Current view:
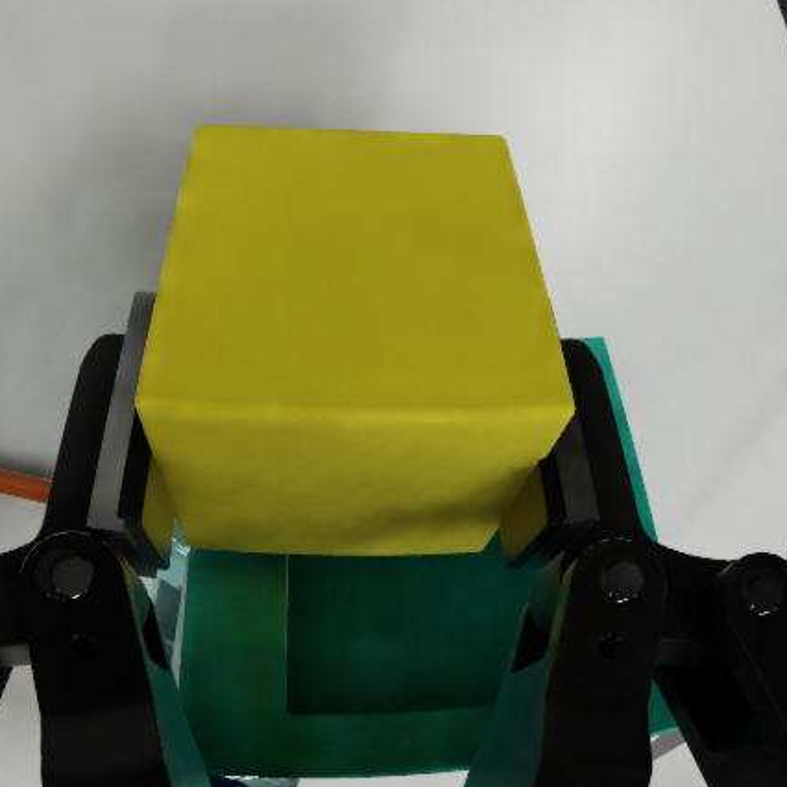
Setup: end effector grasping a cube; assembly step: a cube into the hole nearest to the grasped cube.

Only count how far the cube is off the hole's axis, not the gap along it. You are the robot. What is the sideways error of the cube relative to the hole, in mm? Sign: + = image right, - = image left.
-24 mm

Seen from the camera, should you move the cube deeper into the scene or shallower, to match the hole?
Shallower

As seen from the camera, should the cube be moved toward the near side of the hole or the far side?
near
